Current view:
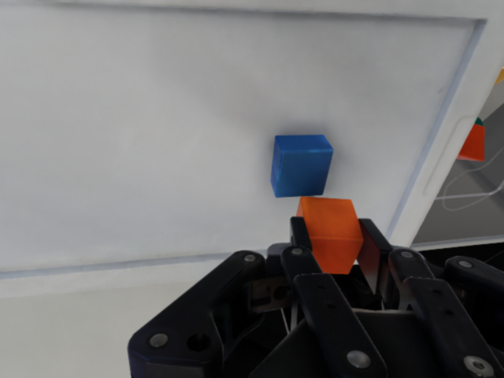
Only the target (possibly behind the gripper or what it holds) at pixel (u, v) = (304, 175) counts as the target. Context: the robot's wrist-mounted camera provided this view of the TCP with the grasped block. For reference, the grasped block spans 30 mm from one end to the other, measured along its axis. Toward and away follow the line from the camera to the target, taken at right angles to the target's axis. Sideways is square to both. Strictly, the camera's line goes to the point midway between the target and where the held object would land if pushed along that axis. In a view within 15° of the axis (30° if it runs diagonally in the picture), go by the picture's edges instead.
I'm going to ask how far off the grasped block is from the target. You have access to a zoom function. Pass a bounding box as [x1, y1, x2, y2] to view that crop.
[230, 100, 430, 300]
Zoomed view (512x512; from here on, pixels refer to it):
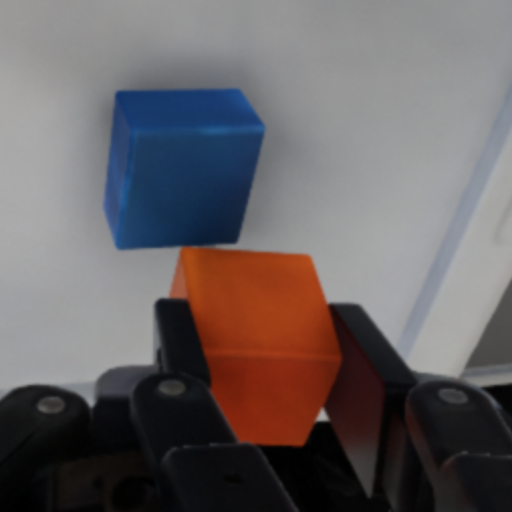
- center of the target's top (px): x=189, y=192
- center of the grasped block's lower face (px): x=231, y=295
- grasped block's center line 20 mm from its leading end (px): x=246, y=364
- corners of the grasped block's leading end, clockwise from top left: x=180, y=244, x=312, y=252, x=277, y=342, x=158, y=335
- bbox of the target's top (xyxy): [115, 125, 270, 253]
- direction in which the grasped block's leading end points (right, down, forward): [0.01, -0.66, 0.76]
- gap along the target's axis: 11.1 mm
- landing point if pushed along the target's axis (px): x=216, y=264
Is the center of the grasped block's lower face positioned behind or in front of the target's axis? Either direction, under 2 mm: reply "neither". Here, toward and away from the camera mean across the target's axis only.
behind
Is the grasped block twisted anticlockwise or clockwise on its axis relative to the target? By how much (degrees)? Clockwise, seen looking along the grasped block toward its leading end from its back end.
1.0 deg clockwise
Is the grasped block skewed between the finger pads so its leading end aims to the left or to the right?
left
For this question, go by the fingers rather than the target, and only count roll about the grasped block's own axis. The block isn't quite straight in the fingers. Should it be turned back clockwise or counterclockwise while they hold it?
It should be turned back counterclockwise, 5.5 degrees.
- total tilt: 9.7 deg
